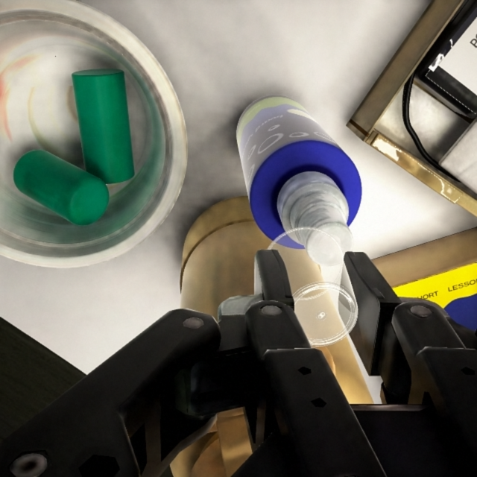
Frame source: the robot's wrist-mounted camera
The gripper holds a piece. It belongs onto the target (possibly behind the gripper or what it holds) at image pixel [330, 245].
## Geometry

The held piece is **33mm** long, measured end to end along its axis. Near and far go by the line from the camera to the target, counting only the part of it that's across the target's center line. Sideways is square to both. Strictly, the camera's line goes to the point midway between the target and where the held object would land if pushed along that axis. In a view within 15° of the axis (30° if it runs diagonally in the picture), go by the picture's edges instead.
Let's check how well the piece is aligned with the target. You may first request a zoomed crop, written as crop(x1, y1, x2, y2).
crop(200, 150, 410, 360)
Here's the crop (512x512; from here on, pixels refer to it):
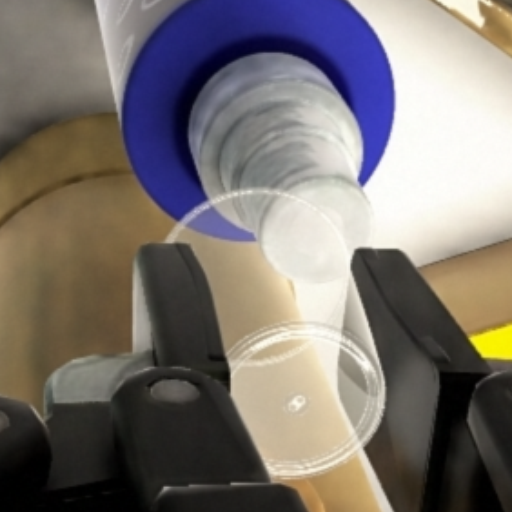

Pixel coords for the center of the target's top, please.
(317, 232)

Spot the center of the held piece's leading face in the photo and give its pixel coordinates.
(252, 278)

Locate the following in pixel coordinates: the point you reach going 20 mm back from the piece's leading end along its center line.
(277, 349)

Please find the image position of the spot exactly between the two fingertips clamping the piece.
(266, 313)

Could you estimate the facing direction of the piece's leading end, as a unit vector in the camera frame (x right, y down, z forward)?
[-0.05, -0.40, 0.92]

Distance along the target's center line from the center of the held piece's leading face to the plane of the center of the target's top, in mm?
12 mm

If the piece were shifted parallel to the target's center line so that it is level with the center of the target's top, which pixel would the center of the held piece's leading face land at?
(239, 241)

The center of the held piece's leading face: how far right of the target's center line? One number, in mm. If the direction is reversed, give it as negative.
-11

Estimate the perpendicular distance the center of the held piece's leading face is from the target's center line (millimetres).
12
